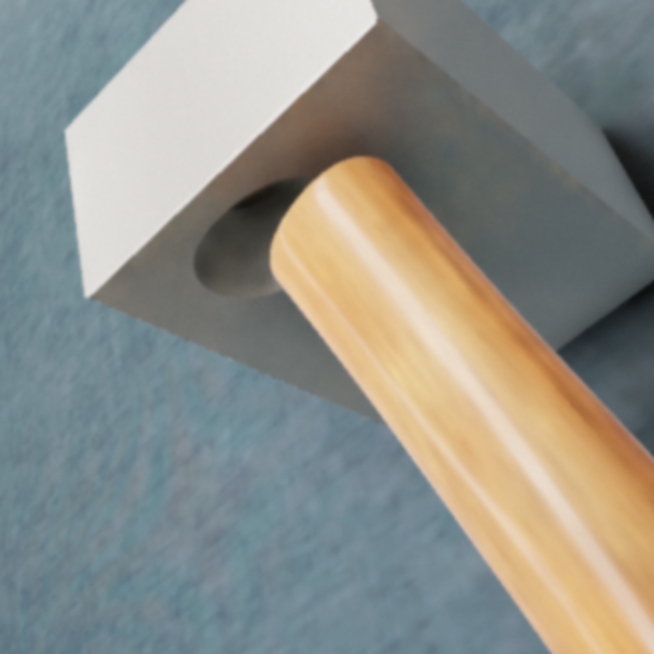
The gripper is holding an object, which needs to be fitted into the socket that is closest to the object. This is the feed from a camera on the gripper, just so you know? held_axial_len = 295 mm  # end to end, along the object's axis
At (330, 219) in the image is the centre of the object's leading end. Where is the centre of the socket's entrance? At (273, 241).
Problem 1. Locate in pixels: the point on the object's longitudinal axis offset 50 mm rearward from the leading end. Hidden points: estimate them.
(479, 395)

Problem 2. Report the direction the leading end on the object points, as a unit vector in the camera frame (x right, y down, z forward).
[-0.48, -0.59, 0.65]

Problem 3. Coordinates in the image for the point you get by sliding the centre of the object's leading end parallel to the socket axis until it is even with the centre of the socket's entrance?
(318, 182)

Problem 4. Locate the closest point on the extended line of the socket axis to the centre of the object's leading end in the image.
(284, 279)

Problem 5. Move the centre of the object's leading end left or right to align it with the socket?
left

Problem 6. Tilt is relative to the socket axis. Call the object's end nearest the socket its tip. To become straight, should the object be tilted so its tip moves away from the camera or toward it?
It should be tilted so its tip moves toward the camera.

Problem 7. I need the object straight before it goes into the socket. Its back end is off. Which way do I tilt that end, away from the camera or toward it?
Away from the camera.

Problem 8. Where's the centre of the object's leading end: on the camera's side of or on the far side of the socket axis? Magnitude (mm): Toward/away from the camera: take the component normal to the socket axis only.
camera's side, 12 mm
